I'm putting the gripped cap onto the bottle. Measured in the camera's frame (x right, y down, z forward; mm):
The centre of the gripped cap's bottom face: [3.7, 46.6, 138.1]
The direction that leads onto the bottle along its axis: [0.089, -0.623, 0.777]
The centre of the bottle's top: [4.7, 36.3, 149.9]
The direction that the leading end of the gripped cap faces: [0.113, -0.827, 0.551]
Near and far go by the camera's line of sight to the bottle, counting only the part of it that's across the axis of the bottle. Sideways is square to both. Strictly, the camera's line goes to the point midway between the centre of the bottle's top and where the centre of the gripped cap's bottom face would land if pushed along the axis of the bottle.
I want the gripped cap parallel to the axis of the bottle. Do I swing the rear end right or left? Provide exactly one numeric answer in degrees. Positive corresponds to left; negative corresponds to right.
-1.1
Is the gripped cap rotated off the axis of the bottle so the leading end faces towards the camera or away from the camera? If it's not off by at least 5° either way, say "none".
towards
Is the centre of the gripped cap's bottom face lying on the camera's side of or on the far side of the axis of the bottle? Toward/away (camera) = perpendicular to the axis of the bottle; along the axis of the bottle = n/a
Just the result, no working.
far side
